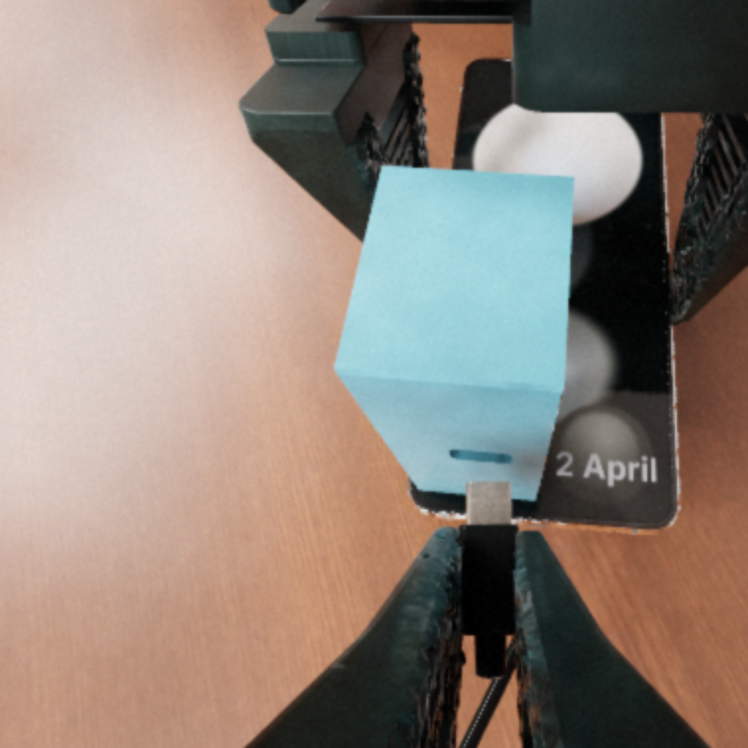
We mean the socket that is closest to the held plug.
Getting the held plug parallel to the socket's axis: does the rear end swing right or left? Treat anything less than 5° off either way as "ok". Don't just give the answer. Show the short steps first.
Leading end at (488, 481)
30 mm back along its center line: (490, 665)
If it were straight, that would be at (469, 667)
The difference has a component of 21.2 px right
At about 6.1 px/mm, that's 21.2 / 6.1 = 3.5 mm
Its rear end leans asin(3.5 / 30) = 7° that way, so its leading end points left
Final answer: Left
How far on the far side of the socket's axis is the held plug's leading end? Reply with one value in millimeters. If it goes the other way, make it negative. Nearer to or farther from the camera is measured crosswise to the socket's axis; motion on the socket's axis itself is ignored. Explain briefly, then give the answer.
Leading end at (488, 481), socket at (481, 456)
Gap along the axis ≈ 5.9 mm
Pushed straight in, it lands at (491, 450)
Its miss has a component of 7.2 px to the near side
Scale that way ≈ 1.35 px/mm
Offset = 7.2 / 1.35 = 5.3 mm
Final answer: -5.3
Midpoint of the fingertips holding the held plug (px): (489, 561)
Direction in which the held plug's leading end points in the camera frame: [-0.01, -0.95, 0.31]
